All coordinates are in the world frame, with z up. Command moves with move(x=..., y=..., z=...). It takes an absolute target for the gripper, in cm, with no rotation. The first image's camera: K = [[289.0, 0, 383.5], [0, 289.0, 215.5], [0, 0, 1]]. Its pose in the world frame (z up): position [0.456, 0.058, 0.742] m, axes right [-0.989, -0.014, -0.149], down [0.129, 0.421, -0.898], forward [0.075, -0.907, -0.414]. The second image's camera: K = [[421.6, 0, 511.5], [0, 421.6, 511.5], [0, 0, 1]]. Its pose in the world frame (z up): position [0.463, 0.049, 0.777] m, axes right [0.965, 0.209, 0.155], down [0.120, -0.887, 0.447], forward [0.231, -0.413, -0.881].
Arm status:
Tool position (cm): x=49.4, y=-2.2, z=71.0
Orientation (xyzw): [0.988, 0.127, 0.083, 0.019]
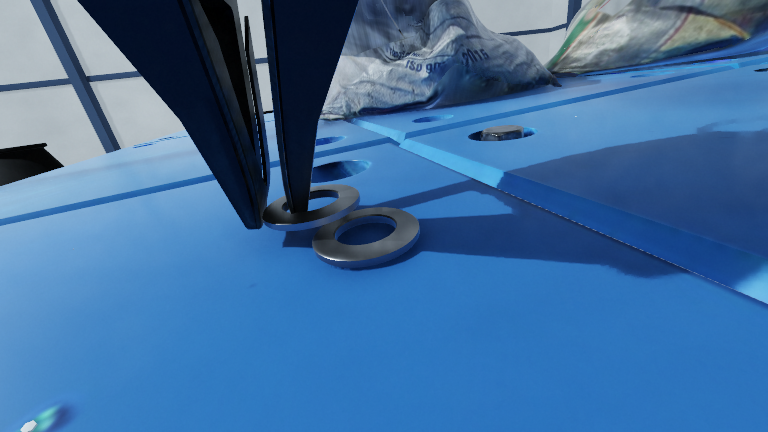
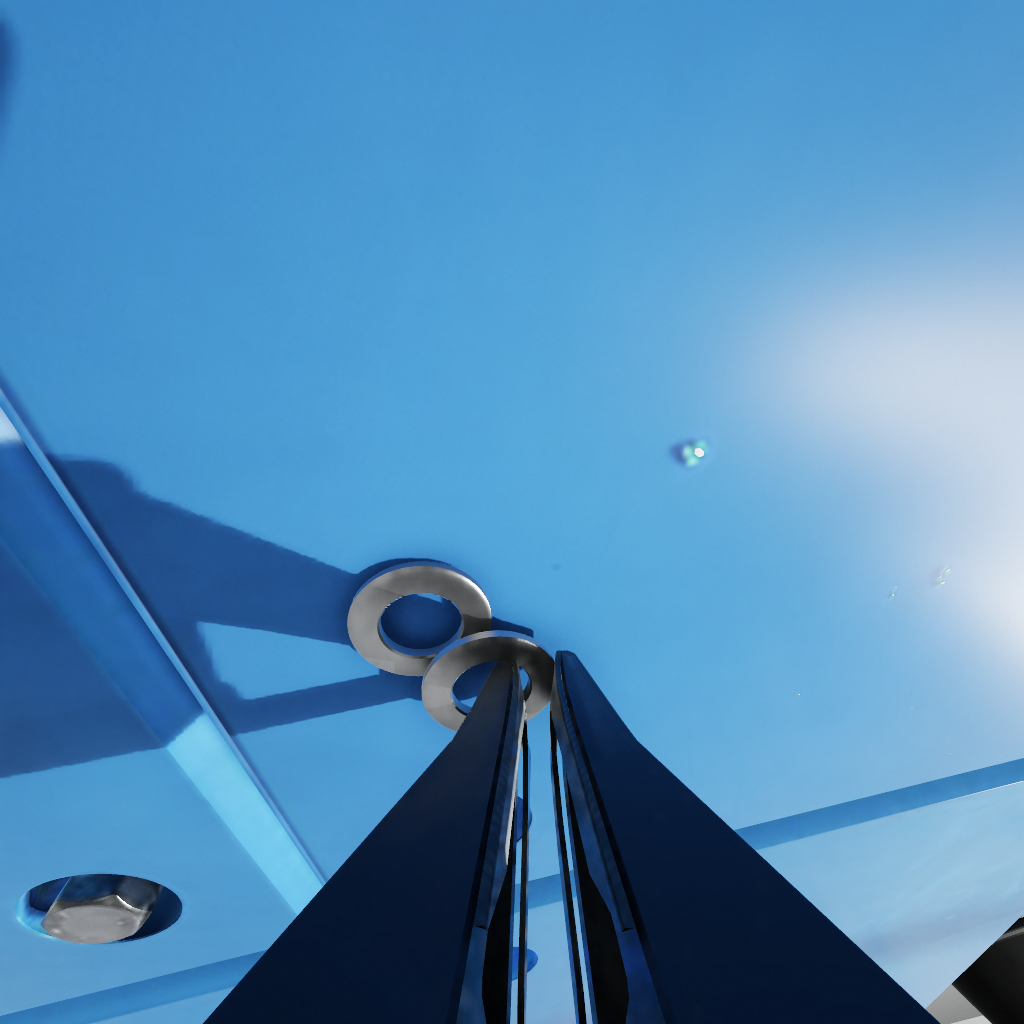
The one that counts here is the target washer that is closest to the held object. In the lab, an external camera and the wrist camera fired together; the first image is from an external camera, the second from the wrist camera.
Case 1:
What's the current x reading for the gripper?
49.4
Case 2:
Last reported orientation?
[0.988, 0.127, 0.083, 0.019]
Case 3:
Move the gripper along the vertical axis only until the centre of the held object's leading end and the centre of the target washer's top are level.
move(x=49.4, y=-2.2, z=70.6)
